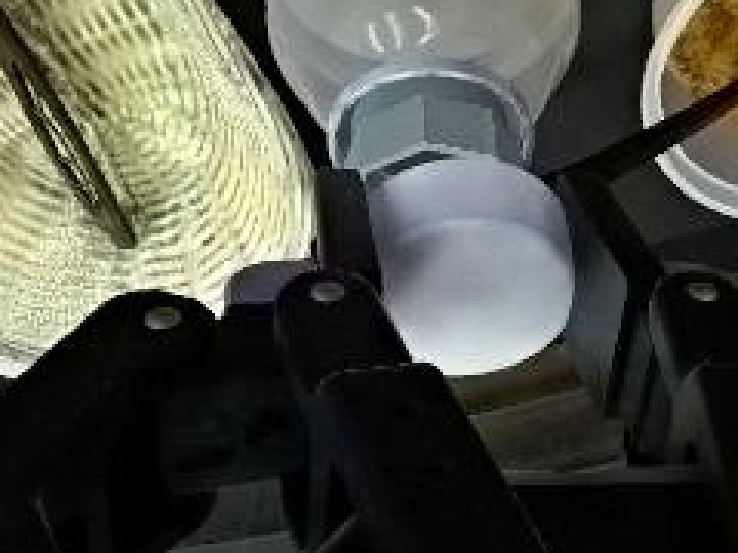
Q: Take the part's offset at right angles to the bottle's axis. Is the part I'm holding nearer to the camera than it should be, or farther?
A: It's farther than it should be.
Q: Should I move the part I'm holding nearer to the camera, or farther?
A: I should move it nearer.
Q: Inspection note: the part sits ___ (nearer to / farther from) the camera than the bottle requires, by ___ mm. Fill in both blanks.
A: Farther from, 4 mm
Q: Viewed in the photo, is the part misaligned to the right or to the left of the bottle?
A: Right
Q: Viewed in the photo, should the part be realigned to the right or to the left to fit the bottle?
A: Left
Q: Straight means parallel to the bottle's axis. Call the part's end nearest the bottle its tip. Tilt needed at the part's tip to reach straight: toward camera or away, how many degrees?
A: Toward, 5°
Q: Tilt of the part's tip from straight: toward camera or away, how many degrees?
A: Away, 5°
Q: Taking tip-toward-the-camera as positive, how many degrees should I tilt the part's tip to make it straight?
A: 5 degrees
